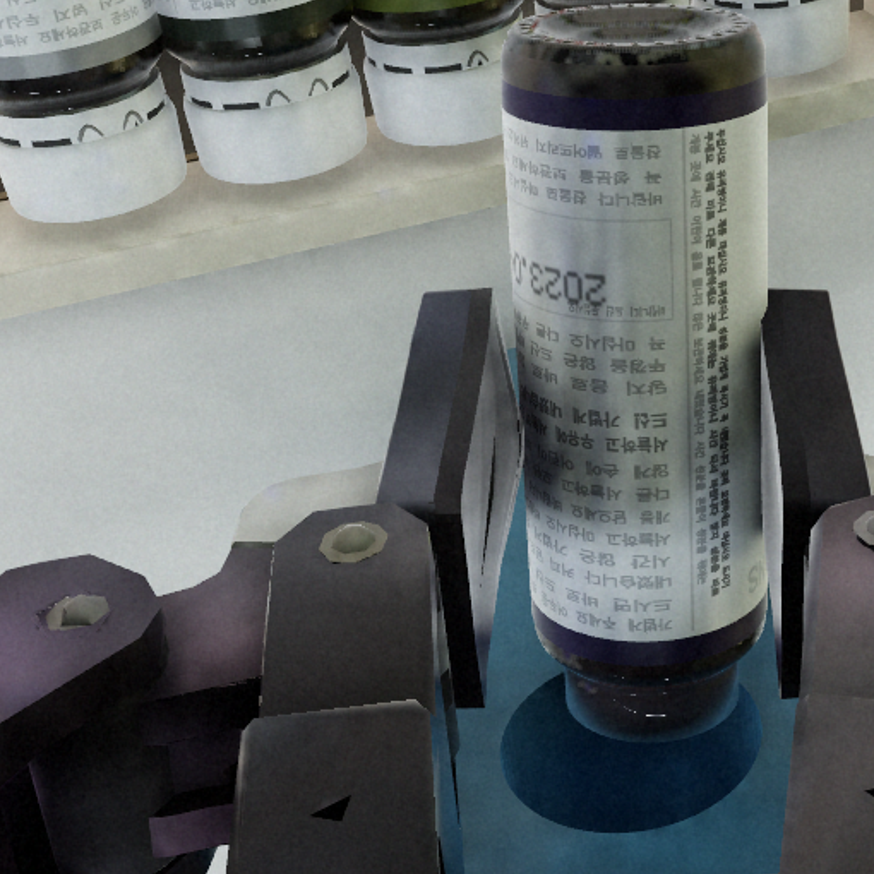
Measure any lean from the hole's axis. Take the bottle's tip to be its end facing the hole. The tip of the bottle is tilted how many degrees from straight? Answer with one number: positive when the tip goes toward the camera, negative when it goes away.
+7°
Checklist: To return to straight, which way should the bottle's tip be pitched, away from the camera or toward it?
The tip should be pitched 7° away from the camera.
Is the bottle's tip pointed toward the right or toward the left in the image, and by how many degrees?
Toward the left, 5°
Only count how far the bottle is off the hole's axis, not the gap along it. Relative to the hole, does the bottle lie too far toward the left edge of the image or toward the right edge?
It lies too far toward the right edge.
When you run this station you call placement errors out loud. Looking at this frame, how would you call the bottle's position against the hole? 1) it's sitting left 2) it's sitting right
2
